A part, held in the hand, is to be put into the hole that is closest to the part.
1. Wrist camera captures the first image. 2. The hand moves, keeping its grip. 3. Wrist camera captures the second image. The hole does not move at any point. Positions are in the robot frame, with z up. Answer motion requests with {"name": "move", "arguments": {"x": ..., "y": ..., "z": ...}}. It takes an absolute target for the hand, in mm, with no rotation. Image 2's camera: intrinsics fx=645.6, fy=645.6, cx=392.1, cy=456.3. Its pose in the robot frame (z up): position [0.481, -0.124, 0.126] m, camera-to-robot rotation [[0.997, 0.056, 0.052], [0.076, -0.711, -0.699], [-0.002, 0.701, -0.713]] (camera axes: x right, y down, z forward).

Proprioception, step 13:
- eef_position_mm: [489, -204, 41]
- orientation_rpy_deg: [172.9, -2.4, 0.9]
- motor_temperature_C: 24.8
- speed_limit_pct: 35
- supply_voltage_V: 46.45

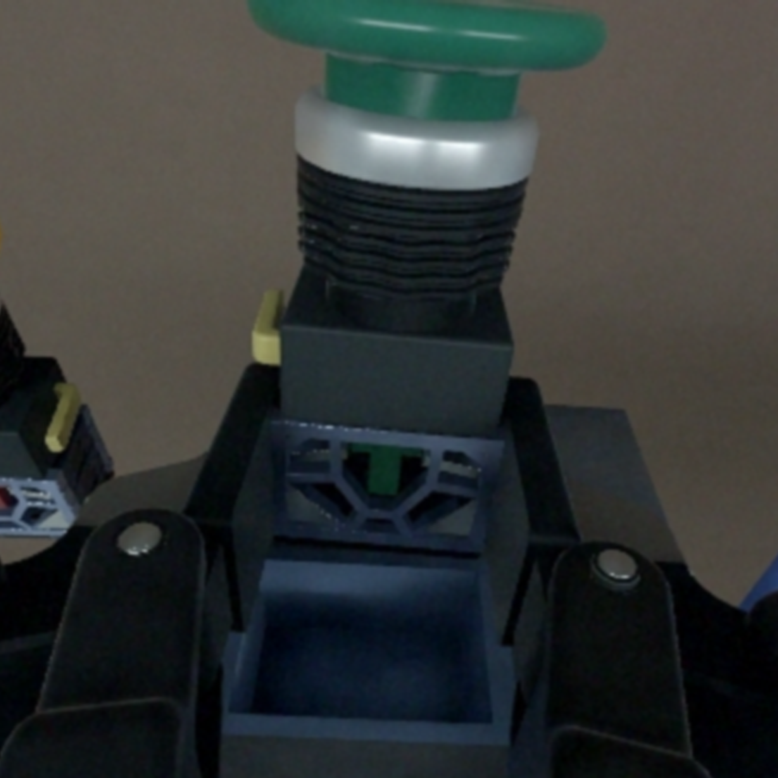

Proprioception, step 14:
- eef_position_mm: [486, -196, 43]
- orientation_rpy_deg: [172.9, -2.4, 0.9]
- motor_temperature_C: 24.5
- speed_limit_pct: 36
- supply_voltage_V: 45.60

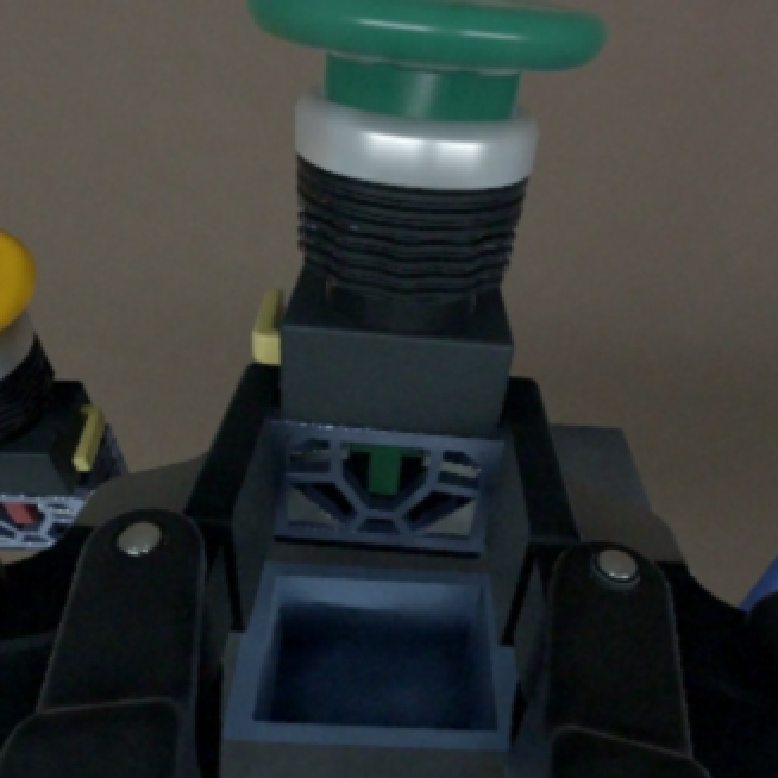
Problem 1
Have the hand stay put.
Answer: {"name": "move", "arguments": {"x": 486, "y": -196, "z": 43}}
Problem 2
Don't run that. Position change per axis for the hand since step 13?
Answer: [-3, 8, 2]
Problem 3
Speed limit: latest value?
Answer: 36%
